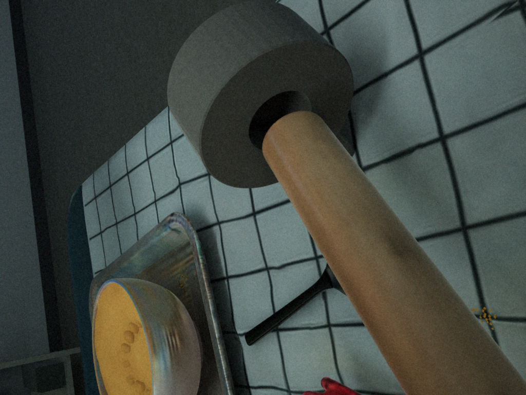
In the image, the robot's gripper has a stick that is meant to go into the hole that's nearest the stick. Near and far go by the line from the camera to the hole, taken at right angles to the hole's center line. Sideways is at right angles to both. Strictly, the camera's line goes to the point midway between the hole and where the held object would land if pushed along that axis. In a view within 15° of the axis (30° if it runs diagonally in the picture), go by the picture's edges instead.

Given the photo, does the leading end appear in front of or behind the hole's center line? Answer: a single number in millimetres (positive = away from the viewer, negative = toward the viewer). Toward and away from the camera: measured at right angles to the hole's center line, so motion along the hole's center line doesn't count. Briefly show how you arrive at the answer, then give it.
Leading end at [293, 138], hole at [280, 121]
Gap along the axis ≈ 14.8 mm
Pushed straight in, it lands at [275, 117]
Its miss has a component of 7.0 px toward the viewer
Scale that way ≈ 1.63 px/mm
Offset = 7.0 / 1.63 = 4.3 mm
Final answer: -4.3
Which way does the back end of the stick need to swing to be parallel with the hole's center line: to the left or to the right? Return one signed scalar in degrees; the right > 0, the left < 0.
4
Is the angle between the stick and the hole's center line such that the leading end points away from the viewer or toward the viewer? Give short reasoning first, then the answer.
If it were straight, the stick would be seen about 50° from end-on
It's seen about 44° from end-on
Its back end leans 50 - 44 = 6° toward the viewer, so its leading end points away from the viewer
Final answer: away
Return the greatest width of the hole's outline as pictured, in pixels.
72 px
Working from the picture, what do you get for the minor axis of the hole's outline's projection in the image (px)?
48 px
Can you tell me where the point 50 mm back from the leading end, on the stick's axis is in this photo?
[352, 225]
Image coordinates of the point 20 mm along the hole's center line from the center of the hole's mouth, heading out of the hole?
[305, 150]
